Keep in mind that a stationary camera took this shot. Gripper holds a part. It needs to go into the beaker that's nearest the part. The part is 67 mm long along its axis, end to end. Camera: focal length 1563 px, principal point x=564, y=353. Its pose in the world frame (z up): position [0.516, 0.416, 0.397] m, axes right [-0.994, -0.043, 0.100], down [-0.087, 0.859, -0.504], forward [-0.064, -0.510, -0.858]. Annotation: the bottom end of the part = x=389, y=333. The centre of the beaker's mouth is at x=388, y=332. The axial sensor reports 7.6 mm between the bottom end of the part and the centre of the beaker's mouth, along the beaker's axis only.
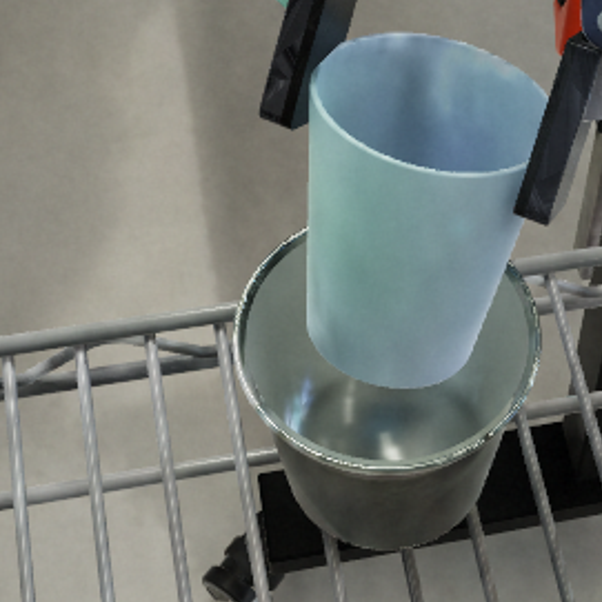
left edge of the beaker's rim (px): x=237, y=331
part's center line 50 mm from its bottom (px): x=425, y=161
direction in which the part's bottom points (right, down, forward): [-0.23, 0.74, 0.64]
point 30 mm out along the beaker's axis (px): x=388, y=264
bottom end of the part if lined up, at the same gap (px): x=388, y=316
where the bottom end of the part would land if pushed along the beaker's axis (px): x=389, y=350
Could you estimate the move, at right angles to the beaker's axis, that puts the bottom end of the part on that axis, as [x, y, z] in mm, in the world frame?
[0.7, -4.8, 0.0]
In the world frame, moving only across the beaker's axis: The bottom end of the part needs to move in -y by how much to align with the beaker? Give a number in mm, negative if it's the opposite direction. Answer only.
4.8
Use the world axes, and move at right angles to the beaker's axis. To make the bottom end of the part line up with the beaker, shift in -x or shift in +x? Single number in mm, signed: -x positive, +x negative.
-0.7
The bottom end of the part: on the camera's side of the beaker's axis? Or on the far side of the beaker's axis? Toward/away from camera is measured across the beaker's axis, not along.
camera's side
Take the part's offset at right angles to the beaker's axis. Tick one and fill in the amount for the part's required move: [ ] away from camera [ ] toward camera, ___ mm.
Away from camera, 4.9 mm
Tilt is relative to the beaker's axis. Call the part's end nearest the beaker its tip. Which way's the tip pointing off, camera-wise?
Toward the camera.
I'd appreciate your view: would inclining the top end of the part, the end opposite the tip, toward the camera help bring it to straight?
Yes
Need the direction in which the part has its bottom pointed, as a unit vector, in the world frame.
[0.12, 0.32, -0.94]
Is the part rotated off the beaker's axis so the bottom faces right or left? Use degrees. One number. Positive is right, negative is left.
-8
